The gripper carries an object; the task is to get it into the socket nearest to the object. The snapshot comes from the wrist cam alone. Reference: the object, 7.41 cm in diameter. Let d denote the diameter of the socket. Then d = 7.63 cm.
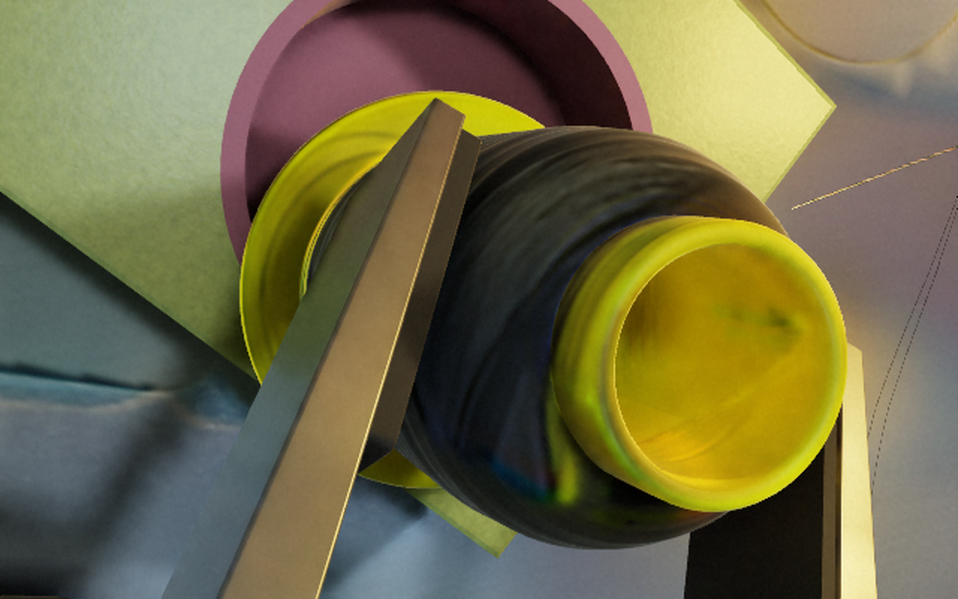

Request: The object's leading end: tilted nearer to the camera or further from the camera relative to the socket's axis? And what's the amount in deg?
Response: 0°
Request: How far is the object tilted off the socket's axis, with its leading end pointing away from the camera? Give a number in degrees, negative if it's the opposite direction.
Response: 0
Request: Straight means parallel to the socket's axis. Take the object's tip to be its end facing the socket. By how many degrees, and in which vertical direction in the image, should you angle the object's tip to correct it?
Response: 2° up
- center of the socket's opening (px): (453, 177)
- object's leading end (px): (441, 292)
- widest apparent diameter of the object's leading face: 396 px
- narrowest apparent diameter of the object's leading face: 378 px
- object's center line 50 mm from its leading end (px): (541, 318)
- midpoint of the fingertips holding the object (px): (607, 280)
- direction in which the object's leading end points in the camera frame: [-0.32, -0.08, 0.95]
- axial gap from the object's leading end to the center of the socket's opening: 1.3 mm
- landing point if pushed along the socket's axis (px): (439, 291)
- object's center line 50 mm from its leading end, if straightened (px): (539, 328)
